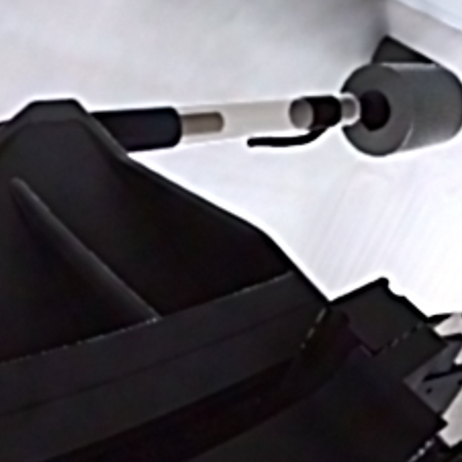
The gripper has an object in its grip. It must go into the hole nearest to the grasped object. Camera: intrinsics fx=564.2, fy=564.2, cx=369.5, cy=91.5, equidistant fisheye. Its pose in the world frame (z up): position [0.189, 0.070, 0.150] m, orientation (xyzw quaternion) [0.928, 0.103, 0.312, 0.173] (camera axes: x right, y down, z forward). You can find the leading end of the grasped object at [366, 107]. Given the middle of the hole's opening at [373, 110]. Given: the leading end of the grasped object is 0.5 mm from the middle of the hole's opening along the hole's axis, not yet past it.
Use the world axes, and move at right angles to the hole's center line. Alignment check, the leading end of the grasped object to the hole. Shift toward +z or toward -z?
+z
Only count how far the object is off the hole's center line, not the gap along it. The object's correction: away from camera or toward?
Toward the camera.
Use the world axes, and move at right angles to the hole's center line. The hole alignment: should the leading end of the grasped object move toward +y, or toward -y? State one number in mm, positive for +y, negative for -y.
-0.1
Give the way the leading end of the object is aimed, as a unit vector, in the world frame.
[0.96, 0.01, -0.28]
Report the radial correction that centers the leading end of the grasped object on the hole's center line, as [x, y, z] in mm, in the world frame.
[0.9, -0.1, 2.9]
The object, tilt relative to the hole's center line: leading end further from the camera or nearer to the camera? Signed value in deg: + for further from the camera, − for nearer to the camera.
-1
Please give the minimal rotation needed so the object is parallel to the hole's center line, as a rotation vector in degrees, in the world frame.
[0, 1, -1]
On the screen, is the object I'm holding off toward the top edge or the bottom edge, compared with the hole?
top
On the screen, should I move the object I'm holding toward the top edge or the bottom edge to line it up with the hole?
bottom
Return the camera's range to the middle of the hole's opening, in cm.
20.2 cm
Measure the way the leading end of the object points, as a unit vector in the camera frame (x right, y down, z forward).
[0.60, -0.04, 0.80]
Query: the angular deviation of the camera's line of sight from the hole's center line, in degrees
36 deg
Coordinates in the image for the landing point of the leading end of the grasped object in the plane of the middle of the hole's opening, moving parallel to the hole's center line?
[367, 107]
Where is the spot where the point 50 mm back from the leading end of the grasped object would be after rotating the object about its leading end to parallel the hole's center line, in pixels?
[264, 116]
